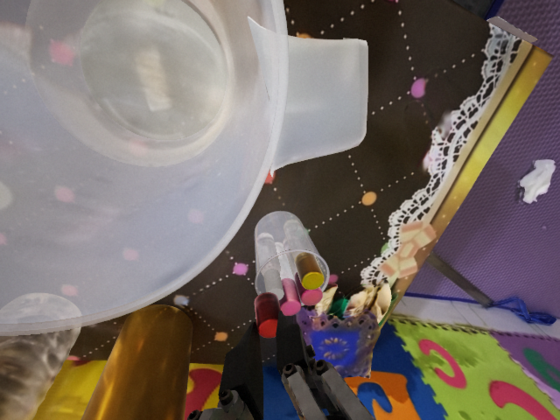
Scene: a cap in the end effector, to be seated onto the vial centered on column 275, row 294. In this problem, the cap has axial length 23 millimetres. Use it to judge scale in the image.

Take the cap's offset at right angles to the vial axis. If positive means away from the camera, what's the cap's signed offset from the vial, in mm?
-2.3 mm

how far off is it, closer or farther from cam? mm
closer, 2.3 mm

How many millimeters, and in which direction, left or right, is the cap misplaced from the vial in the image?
7.0 mm, left
